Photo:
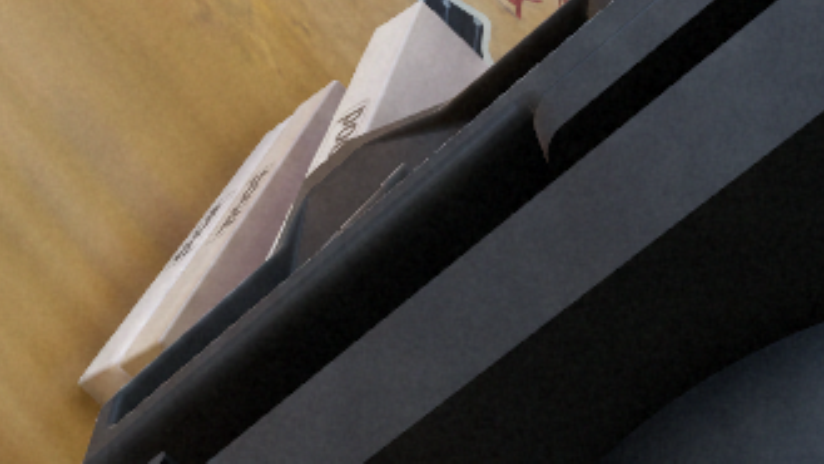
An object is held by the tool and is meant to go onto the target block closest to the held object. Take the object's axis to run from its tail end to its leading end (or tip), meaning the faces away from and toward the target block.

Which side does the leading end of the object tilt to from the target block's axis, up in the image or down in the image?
Up
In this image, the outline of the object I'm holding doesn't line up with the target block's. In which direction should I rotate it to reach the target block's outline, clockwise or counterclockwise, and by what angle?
Clockwise, 7°.
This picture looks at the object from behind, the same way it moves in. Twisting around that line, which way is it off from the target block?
Counterclockwise.
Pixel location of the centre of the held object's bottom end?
[360, 202]
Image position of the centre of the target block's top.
[306, 232]
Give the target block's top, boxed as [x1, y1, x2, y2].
[154, 75, 415, 444]
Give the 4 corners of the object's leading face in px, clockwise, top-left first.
[374, 29], [454, 105], [341, 431], [225, 340]
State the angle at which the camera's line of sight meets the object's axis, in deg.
46°
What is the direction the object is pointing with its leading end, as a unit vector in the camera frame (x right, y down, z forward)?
[-0.64, 0.44, 0.63]
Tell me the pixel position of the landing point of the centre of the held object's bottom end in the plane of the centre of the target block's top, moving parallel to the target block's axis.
[307, 234]
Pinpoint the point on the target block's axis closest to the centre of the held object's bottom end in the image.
[359, 200]
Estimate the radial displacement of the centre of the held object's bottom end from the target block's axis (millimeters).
0.4 mm
